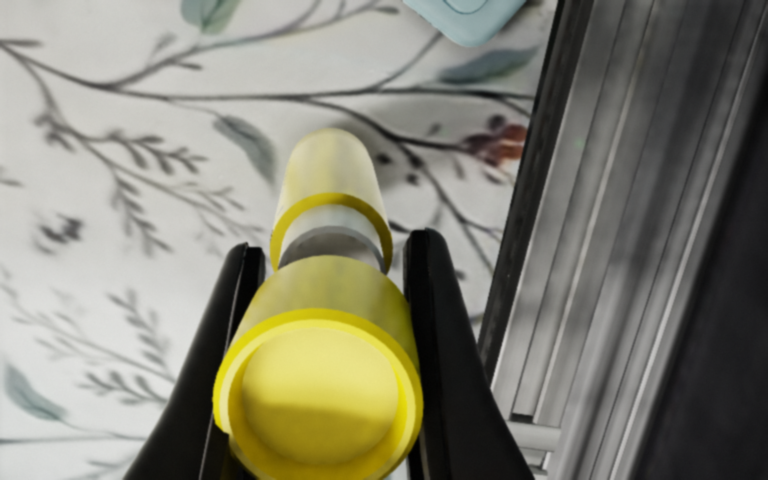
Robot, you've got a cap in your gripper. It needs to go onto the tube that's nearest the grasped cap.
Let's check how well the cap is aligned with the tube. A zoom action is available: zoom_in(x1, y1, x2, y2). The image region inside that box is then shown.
zoom_in(190, 180, 480, 470)
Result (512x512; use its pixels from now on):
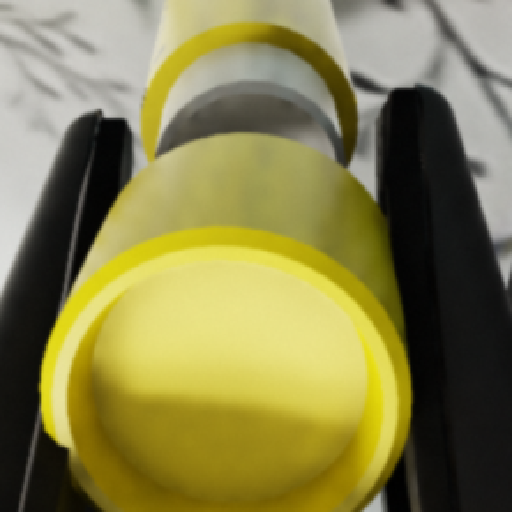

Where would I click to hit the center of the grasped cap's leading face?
[246, 278]

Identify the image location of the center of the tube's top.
[250, 176]

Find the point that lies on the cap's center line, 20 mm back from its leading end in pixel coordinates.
[227, 390]

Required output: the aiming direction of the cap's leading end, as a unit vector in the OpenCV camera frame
[0.00, -0.27, 0.96]

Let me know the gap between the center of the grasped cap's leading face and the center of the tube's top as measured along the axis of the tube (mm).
24.4 mm

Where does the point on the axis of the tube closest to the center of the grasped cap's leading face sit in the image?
[252, 278]

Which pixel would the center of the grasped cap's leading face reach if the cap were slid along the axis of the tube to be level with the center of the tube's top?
[246, 176]

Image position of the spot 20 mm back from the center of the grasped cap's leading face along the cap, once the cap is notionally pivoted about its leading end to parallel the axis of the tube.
[247, 400]

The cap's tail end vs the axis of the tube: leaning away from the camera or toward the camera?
toward

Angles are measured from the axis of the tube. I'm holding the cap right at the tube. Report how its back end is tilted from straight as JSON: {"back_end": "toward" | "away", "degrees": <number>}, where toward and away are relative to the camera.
{"back_end": "toward", "degrees": 2}

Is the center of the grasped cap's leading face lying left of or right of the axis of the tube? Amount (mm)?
left, 0.5 mm

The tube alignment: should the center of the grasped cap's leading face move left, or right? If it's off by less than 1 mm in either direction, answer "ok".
ok
